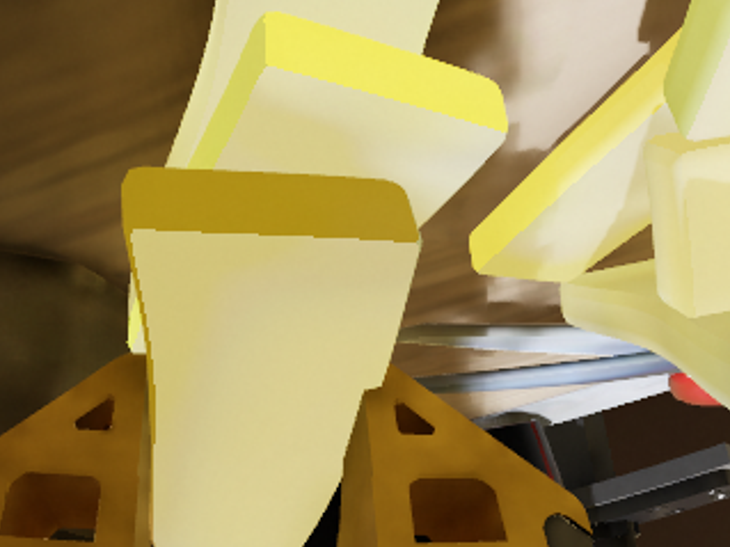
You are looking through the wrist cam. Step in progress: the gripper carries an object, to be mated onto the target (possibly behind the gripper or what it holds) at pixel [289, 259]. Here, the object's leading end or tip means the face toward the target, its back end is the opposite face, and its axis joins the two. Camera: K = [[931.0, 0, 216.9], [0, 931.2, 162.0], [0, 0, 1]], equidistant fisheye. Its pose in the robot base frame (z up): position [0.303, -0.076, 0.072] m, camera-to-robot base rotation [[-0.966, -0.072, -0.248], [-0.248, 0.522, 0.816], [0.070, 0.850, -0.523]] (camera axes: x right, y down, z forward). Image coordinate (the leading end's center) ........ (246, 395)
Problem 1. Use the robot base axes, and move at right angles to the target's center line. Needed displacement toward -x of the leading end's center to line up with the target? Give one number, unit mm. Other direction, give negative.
0.6

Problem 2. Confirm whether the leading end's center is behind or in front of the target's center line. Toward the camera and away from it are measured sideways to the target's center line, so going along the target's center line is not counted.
behind

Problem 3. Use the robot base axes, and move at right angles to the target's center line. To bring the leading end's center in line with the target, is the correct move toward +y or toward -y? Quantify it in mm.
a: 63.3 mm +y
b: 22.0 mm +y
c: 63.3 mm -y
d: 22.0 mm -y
d

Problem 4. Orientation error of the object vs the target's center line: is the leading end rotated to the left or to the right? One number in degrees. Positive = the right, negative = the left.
3

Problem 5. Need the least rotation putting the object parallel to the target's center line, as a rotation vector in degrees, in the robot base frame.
[-11, -8, 0]

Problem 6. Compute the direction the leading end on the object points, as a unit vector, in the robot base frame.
[-0.13, 0.19, -0.97]

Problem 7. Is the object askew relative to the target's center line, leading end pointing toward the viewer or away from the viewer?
away

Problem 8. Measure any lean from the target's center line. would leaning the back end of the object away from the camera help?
yes

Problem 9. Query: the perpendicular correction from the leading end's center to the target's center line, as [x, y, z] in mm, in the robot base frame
[-0.6, -22.0, 0.0]

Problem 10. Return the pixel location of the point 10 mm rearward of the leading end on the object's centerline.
(247, 455)

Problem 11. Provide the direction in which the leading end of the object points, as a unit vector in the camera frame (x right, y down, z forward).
[0.01, -0.72, 0.70]

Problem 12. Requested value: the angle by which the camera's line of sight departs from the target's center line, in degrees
65°

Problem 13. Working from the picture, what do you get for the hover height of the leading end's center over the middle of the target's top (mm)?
11.8 mm

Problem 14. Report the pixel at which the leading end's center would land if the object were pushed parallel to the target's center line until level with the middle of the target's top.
(240, 321)

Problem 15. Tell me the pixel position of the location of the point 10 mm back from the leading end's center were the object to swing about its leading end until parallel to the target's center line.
(252, 460)
